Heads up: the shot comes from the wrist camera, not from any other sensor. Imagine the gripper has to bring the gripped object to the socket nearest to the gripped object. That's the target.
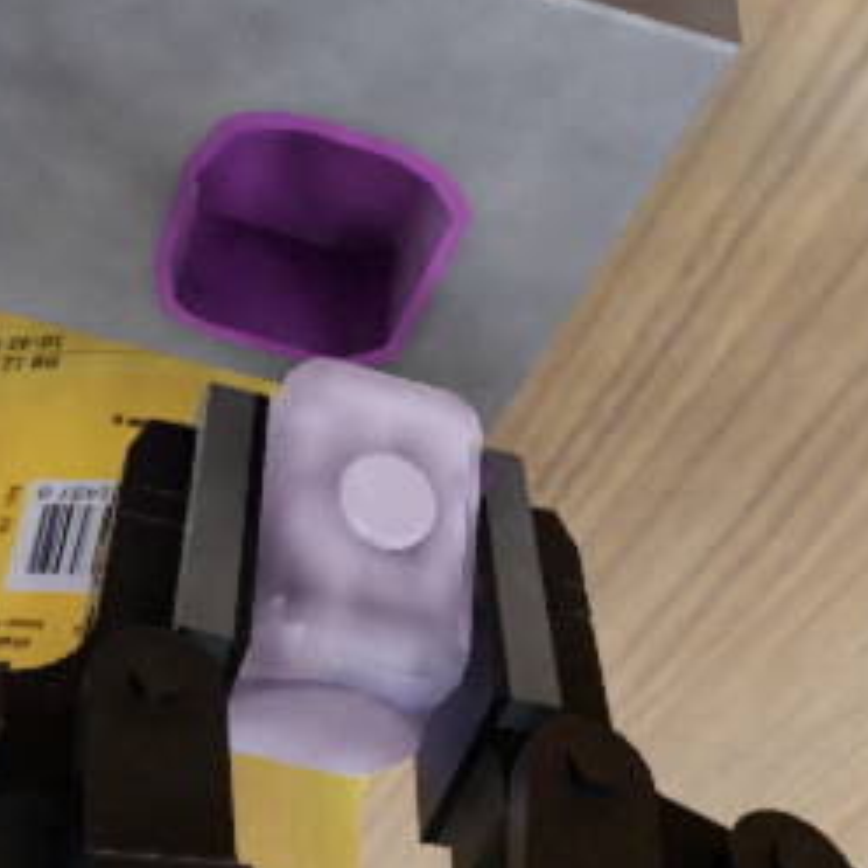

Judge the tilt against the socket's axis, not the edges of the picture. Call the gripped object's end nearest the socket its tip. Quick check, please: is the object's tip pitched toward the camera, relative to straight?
Yes
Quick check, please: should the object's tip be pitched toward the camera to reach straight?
No
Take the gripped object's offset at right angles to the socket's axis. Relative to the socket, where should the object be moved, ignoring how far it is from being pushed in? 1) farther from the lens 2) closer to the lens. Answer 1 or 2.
2
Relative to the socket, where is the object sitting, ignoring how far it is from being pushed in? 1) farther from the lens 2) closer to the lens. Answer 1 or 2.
1
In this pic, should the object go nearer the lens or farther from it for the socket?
Nearer
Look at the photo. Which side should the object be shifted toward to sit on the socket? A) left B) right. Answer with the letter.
A
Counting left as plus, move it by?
8.7 mm
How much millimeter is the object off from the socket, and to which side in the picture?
8.7 mm to the right
